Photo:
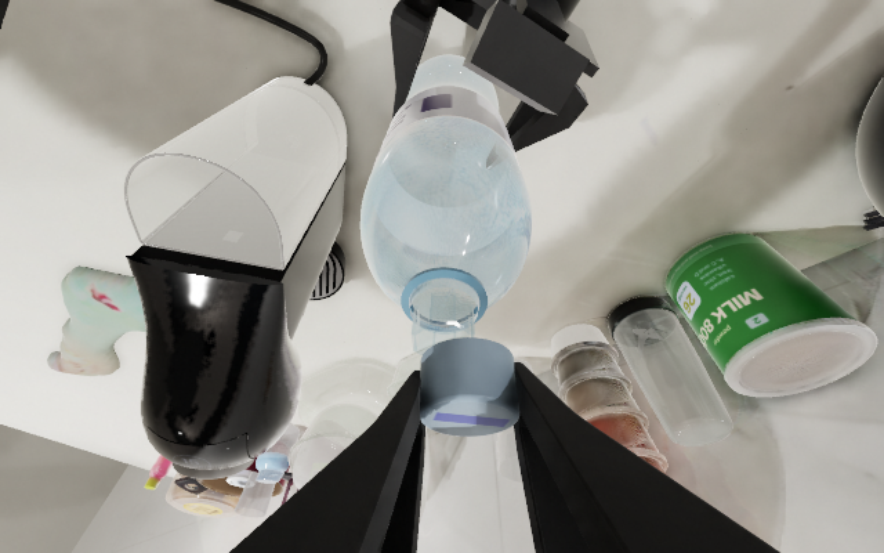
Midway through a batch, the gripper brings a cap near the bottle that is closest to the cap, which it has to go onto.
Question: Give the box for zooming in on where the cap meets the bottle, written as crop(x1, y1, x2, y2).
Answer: crop(410, 270, 590, 450)
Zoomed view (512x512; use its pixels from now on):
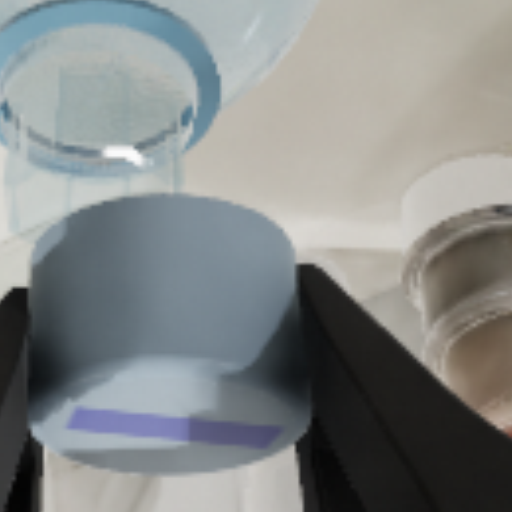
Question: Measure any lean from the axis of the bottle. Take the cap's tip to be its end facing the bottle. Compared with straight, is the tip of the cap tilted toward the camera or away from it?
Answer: The tip is tilted 6° toward the camera.
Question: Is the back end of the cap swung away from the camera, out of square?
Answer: Yes
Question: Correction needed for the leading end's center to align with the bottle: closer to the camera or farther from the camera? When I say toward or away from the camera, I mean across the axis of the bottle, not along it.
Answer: Farther
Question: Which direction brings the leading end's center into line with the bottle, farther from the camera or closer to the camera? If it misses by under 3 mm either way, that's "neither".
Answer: Farther
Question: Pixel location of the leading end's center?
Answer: (161, 267)
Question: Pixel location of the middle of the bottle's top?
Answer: (94, 208)
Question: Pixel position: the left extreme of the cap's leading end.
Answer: (29, 268)
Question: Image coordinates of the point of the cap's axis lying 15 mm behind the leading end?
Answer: (167, 405)
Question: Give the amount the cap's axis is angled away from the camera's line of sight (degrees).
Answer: 61°
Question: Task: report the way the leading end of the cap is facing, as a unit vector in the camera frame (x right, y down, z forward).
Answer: [0.01, -0.73, 0.68]
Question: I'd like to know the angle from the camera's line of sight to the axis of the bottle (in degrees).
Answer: 51°
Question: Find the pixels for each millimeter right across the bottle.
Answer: 8.4
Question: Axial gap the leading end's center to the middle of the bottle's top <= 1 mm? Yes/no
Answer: No
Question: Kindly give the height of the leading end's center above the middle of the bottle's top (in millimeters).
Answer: 11.1 mm
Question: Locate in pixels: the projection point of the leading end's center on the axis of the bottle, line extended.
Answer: (92, 288)
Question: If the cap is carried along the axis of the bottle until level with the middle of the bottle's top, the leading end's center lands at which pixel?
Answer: (158, 187)
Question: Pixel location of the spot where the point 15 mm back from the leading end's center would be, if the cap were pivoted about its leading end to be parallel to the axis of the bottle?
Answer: (167, 397)
